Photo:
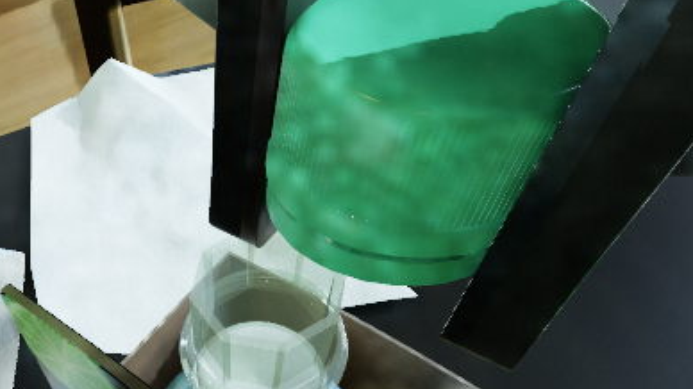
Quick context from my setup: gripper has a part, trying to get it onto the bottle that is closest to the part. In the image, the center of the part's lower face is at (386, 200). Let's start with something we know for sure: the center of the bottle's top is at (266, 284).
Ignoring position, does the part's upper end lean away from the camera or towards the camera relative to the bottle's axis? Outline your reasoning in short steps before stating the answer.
If it were straight, the part would be seen about 41° from end-on
It's seen about 52° from end-on
Its upper end leans 52 - 41 = 11° away from the camera, so its lower end points towards the camera
Answer: away

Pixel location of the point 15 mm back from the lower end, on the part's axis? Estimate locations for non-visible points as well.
(432, 64)

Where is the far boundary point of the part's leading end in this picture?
(395, 132)

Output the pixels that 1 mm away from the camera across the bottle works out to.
6.3

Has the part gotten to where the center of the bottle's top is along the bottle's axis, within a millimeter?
no

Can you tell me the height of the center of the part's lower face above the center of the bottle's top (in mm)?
16.0 mm

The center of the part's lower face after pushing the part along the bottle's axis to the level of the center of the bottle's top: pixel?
(358, 282)

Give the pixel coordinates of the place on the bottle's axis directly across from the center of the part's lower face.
(274, 206)
